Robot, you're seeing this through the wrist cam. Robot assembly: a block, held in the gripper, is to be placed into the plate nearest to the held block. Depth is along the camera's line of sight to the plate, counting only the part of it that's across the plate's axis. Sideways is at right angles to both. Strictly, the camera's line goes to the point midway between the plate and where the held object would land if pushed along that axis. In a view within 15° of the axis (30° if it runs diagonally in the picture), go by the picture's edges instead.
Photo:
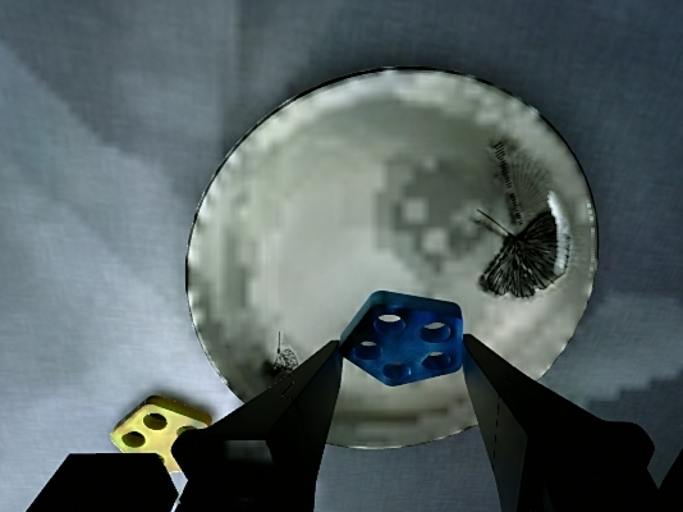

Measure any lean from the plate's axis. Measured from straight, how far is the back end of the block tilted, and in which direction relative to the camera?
13°, away from the camera
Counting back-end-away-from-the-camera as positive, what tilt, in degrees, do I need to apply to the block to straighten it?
-13 degrees
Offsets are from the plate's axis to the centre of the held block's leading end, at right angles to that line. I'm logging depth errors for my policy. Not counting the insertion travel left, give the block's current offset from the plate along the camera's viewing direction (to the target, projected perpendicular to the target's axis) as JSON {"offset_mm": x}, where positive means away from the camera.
{"offset_mm": 10.4}
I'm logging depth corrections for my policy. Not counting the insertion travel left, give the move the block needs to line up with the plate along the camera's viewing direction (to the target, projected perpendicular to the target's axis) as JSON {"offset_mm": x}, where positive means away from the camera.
{"offset_mm": -10.4}
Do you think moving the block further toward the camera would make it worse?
No
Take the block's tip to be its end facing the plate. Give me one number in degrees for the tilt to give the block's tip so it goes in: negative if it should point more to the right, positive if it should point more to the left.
+14°
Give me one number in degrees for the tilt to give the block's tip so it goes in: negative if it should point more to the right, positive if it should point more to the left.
+14°
